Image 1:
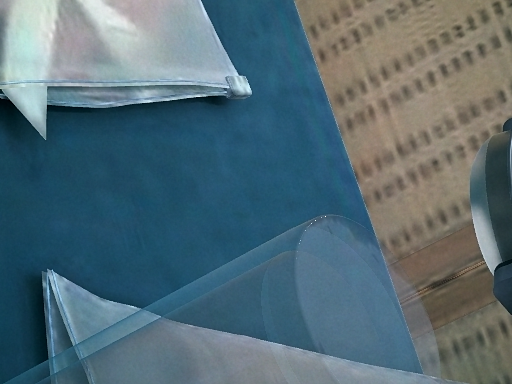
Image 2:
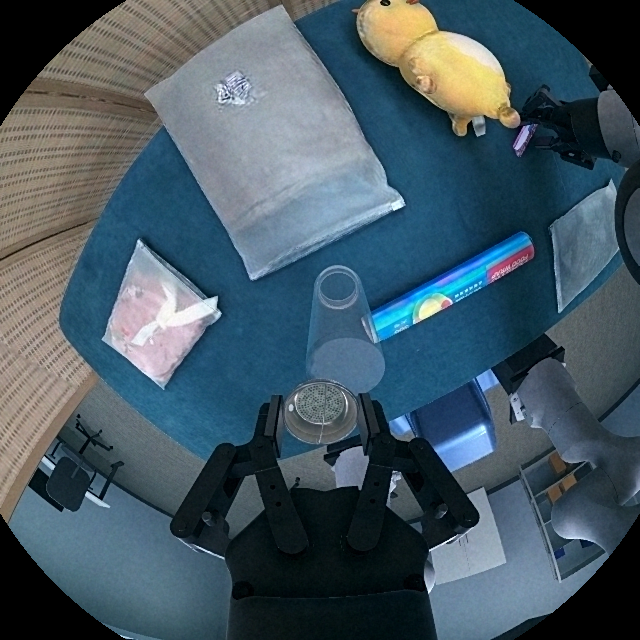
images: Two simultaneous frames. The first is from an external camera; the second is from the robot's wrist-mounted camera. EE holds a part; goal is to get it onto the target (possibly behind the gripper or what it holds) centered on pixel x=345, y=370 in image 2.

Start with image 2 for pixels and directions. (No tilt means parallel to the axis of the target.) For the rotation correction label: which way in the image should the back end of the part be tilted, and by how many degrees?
Left, 4°

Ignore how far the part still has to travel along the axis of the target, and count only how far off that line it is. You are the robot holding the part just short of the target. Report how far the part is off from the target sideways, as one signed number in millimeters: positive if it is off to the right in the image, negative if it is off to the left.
-19.8 mm

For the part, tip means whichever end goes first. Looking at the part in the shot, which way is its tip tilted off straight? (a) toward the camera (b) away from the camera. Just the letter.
b

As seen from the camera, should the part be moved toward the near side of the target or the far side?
far
